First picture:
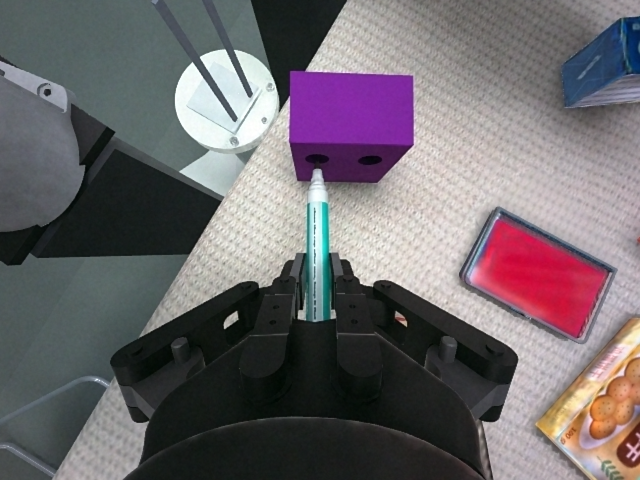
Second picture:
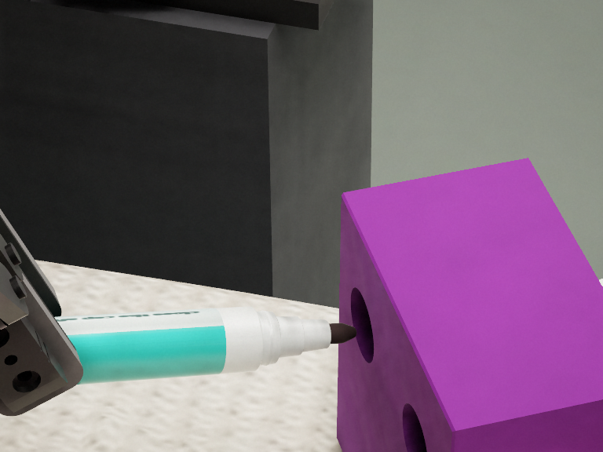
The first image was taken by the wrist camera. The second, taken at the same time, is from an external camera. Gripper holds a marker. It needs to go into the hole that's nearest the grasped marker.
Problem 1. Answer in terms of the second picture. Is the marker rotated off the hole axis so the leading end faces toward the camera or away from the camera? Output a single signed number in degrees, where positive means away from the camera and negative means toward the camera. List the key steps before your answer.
If it were straight, the marker would be seen about 77° from end-on
It's seen about 69° from end-on
Its back end leans 77 - 69 = 8° toward the camera, so its leading end points away from the camera
Answer: 8
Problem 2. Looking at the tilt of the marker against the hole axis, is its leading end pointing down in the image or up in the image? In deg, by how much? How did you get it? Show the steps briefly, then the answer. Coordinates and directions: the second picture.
Leading end at (355, 332)
50 mm back along its center line: (160, 344)
If it were straight, that would be at (157, 372)
The difference has a component of 26.0 px up in the image
At about 4.18 px/mm, that's 26.0 / 4.18 = 6.2 mm
Its back end leans asin(6.2 / 50) = 7° that way, so its leading end points down in the image
Answer: down, 7°
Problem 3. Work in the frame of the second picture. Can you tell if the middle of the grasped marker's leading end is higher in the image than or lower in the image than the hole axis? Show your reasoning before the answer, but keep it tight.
Leading end at (355, 332), hole at (362, 325)
Gap along the axis ≈ 1.7 mm
Pushed straight in, it lands at (362, 330)
Its miss has a component of 5.4 px down in the image
Scale that way ≈ 4.08 px/mm
Offset = 5.4 / 4.08 = 1.3 mm
Answer: lower
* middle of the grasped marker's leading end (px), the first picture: (317, 162)
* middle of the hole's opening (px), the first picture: (317, 159)
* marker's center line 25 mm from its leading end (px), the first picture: (317, 191)
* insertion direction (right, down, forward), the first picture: [0.01, -1.00, 0.05]
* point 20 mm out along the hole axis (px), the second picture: (283, 341)
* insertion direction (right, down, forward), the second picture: [0.96, -0.18, 0.21]
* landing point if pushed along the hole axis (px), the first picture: (317, 160)
